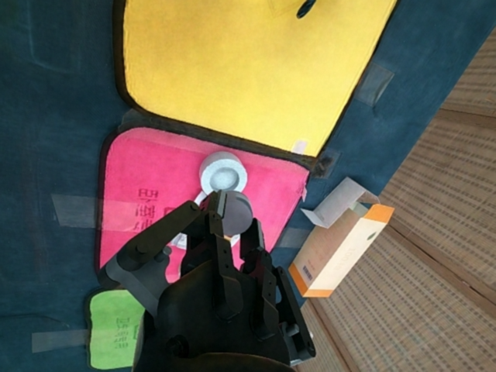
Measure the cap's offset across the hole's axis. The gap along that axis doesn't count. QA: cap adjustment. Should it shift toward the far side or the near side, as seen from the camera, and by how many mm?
Far side, 13.1 mm
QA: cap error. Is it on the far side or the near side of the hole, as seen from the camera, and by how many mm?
Near side, 13.1 mm
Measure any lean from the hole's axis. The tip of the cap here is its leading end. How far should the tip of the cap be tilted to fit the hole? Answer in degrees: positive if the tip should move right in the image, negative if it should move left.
-8°
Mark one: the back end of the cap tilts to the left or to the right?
left
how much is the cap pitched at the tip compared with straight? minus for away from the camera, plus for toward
-9°
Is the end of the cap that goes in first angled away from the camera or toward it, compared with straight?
away
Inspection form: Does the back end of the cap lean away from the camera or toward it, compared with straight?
The back end leans 9° toward the camera.
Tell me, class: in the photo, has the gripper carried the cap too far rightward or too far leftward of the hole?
It has carried it too far leftward.
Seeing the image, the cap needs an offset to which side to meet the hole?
The right
